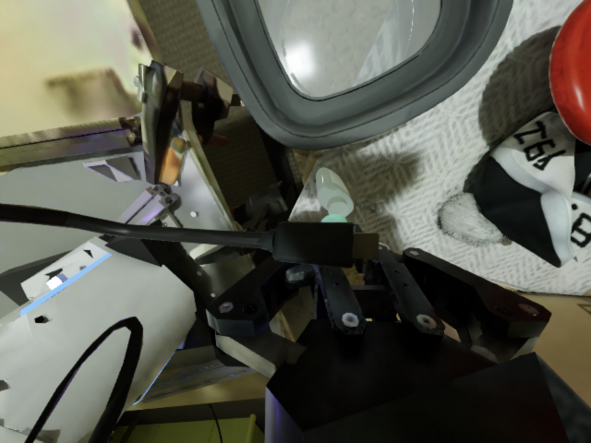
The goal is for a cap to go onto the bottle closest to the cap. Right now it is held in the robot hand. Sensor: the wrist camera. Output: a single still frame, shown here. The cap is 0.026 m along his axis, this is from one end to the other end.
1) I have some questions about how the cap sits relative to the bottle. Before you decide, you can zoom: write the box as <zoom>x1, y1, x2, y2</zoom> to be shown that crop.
<zoom>290, 180, 390, 280</zoom>
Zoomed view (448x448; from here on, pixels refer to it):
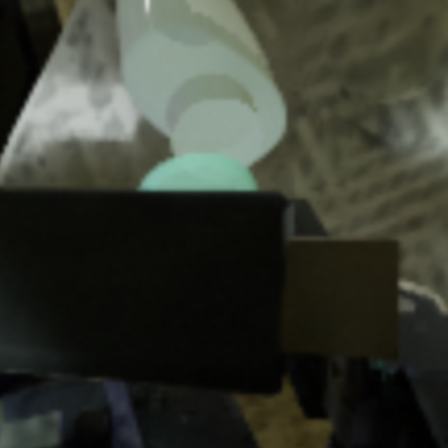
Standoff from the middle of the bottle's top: 10.6 mm
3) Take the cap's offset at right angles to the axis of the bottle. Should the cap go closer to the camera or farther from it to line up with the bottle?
Closer
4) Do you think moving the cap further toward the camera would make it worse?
No
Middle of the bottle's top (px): x=217, y=140
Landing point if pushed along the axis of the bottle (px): x=190, y=172
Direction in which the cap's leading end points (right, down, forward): [0.00, -0.67, 0.74]
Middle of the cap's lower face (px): x=196, y=197
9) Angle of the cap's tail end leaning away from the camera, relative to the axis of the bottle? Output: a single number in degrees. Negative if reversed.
16
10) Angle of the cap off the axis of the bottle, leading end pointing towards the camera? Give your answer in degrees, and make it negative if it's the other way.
16
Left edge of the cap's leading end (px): x=137, y=210
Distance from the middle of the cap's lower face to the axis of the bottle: 8.4 mm
